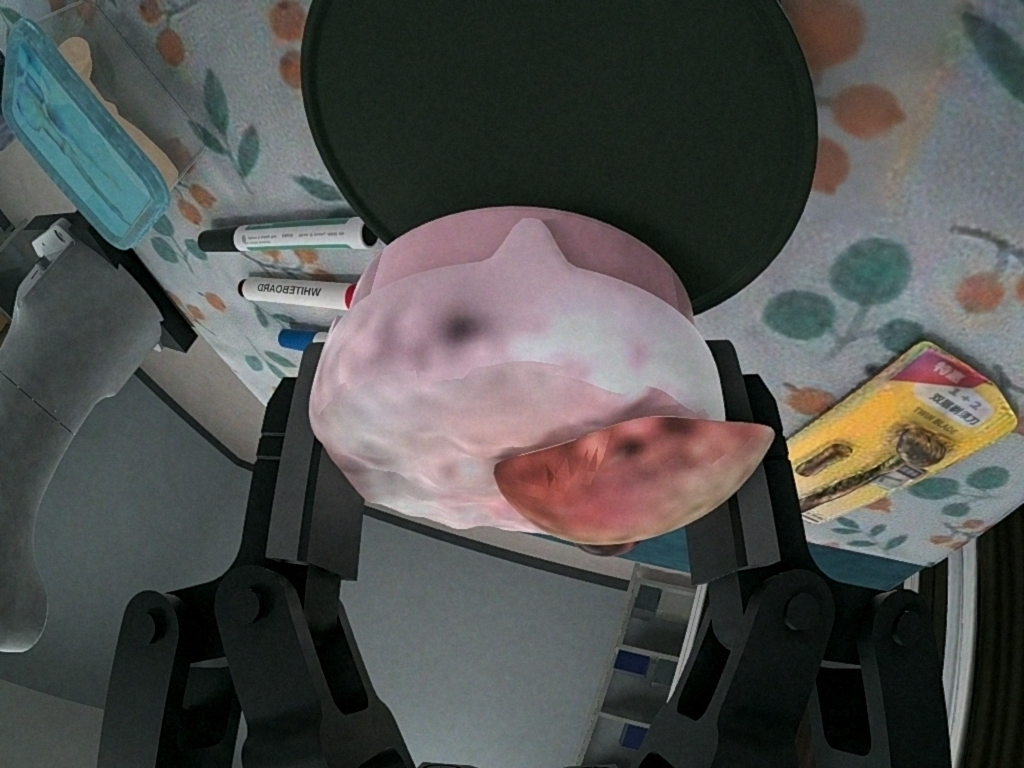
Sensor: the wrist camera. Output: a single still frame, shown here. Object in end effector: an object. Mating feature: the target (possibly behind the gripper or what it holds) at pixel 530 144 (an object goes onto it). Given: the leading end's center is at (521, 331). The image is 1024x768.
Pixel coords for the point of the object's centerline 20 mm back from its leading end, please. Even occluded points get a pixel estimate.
(516, 430)

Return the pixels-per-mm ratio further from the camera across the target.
5.2

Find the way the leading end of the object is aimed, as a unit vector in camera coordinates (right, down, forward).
[0.05, -0.86, 0.51]

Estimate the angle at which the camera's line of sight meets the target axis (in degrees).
35°

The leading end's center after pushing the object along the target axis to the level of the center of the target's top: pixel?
(539, 290)

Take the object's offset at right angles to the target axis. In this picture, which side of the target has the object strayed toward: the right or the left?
It has strayed toward the right.

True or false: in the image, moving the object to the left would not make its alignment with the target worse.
True

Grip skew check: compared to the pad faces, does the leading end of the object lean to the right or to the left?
Right

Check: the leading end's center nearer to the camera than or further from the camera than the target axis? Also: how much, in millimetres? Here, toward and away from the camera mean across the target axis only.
Further, 30.2 mm

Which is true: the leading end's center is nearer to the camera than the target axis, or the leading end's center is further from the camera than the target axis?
Further

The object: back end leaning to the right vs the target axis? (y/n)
Yes

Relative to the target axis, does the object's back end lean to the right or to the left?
Right
